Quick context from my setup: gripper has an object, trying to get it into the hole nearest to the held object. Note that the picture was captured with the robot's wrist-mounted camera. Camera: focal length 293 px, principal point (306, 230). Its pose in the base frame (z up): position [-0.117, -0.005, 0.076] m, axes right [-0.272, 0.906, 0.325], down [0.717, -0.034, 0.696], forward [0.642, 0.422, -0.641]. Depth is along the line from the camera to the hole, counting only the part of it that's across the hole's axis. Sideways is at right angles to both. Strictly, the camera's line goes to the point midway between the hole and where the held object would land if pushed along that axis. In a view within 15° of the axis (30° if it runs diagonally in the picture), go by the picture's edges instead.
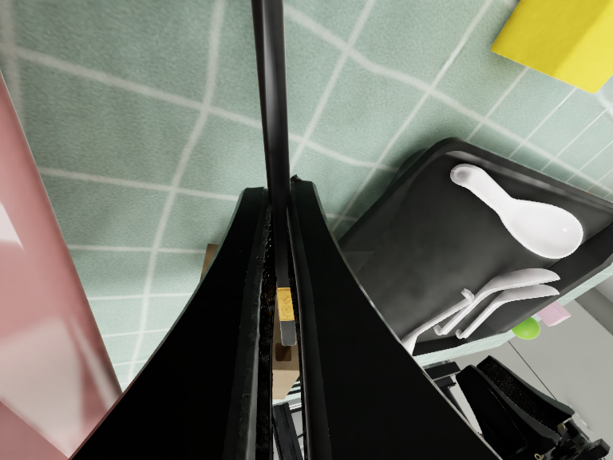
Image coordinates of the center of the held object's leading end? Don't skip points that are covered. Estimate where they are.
(289, 338)
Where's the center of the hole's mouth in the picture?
(283, 351)
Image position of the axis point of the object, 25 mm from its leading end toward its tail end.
(286, 300)
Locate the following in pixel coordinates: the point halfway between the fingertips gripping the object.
(281, 210)
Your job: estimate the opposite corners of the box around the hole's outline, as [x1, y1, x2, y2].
[275, 342, 291, 361]
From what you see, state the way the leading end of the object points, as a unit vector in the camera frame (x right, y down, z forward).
[-0.01, 0.76, 0.65]
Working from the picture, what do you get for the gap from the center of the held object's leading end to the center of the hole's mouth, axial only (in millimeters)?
9.9
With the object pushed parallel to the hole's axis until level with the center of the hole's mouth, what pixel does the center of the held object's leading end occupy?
(283, 350)
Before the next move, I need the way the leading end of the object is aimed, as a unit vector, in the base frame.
[0.96, 0.24, 0.11]
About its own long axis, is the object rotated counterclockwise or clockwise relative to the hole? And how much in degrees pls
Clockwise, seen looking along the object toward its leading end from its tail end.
1° clockwise
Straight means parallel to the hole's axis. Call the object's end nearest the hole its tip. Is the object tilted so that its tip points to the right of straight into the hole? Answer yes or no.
yes
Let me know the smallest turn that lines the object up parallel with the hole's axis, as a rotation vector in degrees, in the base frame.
[0, 6, -14]
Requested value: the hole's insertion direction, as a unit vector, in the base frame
[1.00, 0.00, 0.00]
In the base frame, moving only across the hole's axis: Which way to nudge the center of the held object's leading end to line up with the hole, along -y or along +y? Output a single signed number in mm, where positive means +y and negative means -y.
-0.2
